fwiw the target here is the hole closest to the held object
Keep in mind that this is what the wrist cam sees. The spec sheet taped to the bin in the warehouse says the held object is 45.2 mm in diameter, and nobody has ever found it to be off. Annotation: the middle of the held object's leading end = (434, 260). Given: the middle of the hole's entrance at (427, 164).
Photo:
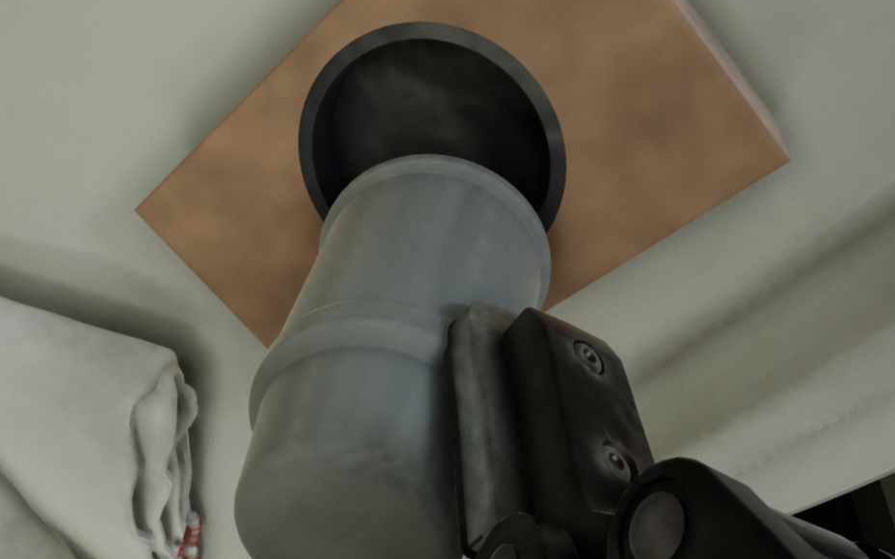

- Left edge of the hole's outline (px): (312, 153)
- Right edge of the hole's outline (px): (550, 176)
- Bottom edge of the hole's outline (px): (427, 273)

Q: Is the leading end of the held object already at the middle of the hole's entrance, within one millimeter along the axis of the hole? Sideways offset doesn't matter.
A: No
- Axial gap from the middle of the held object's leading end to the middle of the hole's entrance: 9 mm
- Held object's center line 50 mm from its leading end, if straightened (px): (344, 413)

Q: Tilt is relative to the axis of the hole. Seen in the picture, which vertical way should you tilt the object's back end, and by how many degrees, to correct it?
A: Up, 2°

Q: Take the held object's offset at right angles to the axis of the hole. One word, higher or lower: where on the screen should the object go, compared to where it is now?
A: higher
